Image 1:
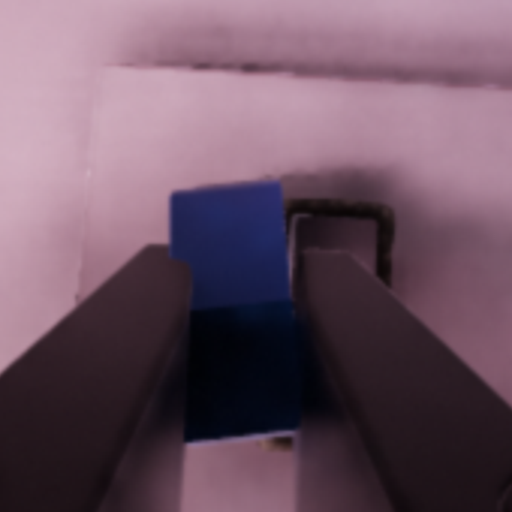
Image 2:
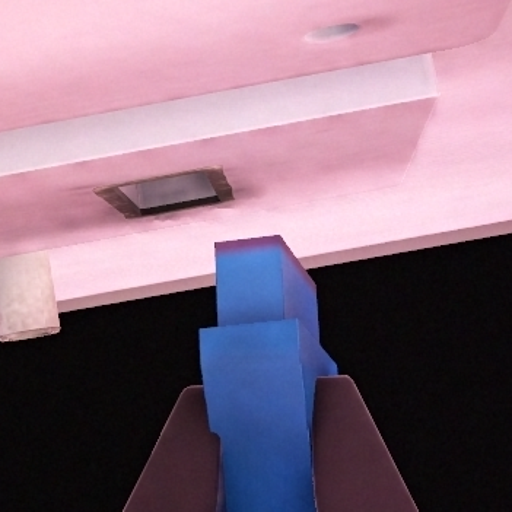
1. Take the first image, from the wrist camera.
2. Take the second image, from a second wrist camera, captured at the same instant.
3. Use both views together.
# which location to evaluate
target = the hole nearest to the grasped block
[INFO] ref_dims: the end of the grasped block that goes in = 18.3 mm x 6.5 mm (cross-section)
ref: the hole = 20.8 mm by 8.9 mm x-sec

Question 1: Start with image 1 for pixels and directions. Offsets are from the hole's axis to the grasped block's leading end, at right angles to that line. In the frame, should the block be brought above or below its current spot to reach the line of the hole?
Below
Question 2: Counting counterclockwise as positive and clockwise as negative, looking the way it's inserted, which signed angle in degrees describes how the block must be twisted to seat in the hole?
-9°
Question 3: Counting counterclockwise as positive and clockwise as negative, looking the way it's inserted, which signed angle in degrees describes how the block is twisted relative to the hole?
9°
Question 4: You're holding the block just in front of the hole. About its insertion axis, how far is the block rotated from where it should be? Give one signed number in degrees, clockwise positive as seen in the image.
-9°
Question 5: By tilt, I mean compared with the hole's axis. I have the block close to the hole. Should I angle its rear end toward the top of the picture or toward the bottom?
Top
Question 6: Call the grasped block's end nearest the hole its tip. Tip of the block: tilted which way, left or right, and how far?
6° to the left
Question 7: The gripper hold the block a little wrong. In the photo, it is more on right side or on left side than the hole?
Left side
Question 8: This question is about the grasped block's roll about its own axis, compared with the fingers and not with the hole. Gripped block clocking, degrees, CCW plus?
+8°
